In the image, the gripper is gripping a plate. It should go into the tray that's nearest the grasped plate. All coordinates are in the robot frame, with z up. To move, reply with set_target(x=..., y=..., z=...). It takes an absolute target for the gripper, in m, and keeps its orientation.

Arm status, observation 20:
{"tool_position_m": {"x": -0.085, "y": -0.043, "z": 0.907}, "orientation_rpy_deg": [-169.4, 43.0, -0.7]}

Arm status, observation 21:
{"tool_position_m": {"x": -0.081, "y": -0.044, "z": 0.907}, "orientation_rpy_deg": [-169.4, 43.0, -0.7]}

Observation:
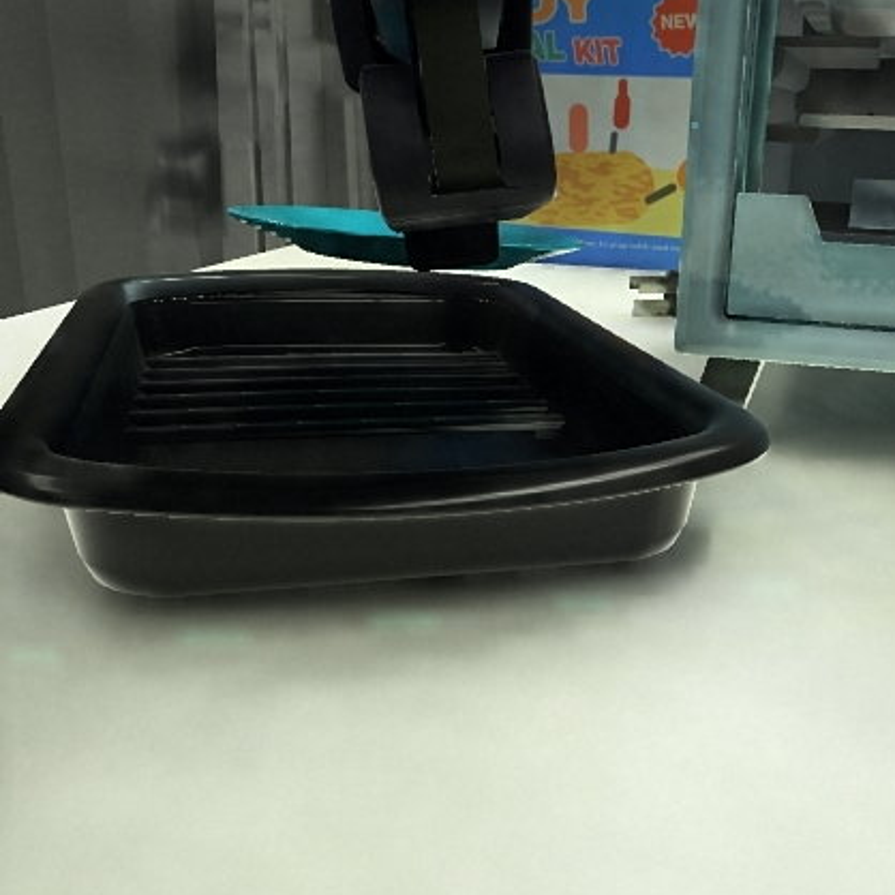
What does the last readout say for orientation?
[-169.4, 43.0, -0.7]
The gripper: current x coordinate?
-0.081
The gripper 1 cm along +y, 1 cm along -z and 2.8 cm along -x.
set_target(x=-0.109, y=-0.034, z=0.897)
